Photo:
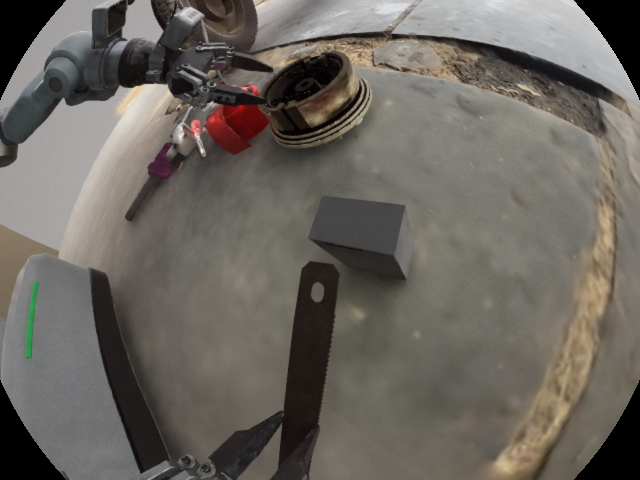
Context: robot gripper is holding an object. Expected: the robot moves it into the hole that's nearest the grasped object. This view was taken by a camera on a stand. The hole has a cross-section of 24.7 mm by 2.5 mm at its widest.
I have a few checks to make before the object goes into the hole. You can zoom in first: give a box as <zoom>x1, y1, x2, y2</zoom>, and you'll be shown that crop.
<zoom>200, 190, 390, 380</zoom>
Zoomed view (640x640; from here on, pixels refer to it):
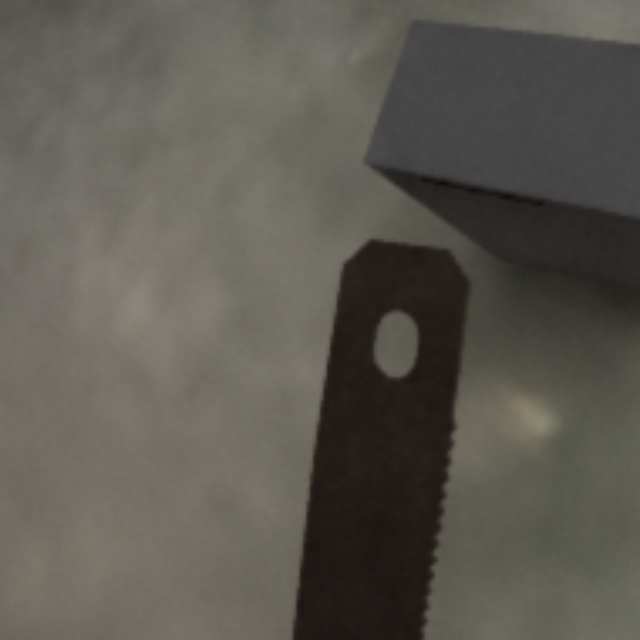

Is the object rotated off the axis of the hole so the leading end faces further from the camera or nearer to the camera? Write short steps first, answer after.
If it were straight, the object would be seen about 83° from end-on
It's seen about 90° from end-on
Its tail end leans 90 - 83 = 7° further from the camera, so its leading end points nearer to the camera
=> nearer

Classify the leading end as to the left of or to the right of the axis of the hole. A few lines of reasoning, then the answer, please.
Leading end at [409, 244], hole at [478, 191]
Gap along the axis ≈ 13.8 mm
Pushed straight in, it lands at [433, 167]
Its miss has a component of 49.8 px to the left
Scale that way ≈ 5.73 px/mm
Offset = 49.8 / 5.73 = 8.7 mm
=> left

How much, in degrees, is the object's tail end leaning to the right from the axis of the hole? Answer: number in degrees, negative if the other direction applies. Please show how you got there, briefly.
Leading end at [409, 244]
50 mm back along its center line: [371, 528]
If it were straight, that would be at [316, 526]
The difference has a component of 52.5 px to the right
At about 5.93 px/mm, that's 52.5 / 5.93 = 8.9 mm
Its tail end leans asin(8.9 / 50) = 10° that way, so its leading end points to the left
=> 10

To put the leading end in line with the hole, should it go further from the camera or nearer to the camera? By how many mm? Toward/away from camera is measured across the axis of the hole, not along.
Can't tell exactly from this view: somewhere between 0.0 mm and 12.0 mm further. I'd look again from closer, or from another side.

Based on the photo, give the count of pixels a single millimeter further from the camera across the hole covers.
1.2

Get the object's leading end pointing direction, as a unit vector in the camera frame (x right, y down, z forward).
[0.13, -0.99, 0.10]

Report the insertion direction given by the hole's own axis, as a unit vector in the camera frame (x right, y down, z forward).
[0.31, -0.93, 0.21]
